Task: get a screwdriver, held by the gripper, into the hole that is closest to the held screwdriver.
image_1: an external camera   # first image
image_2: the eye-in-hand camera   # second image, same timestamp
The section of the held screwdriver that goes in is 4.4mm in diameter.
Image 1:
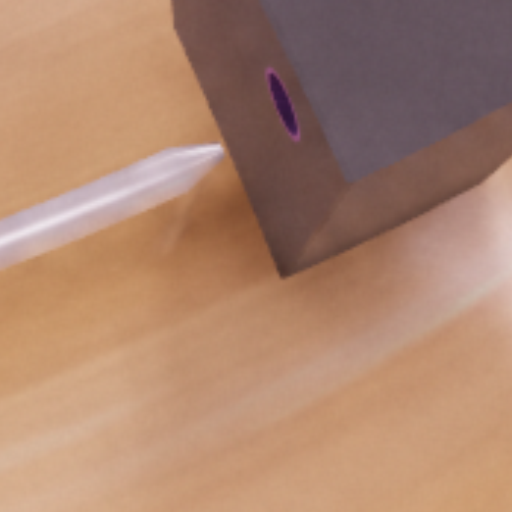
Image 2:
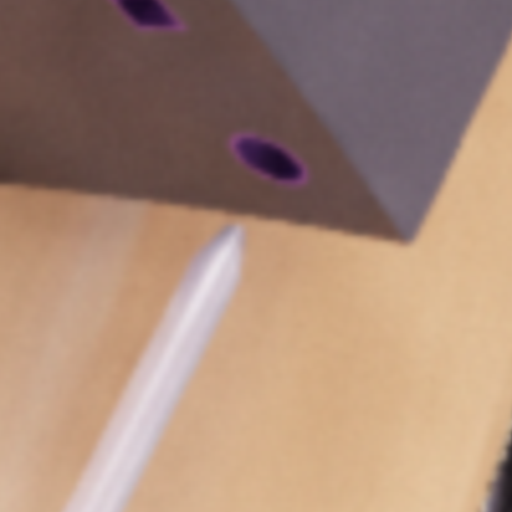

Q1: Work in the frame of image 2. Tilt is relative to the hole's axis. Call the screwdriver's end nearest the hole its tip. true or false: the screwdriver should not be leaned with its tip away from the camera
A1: false
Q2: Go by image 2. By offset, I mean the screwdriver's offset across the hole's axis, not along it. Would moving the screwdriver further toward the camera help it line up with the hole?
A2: Yes
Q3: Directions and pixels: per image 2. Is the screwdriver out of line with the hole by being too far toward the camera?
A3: No
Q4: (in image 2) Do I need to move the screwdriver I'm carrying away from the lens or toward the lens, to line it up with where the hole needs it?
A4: I need to move it toward the lens.
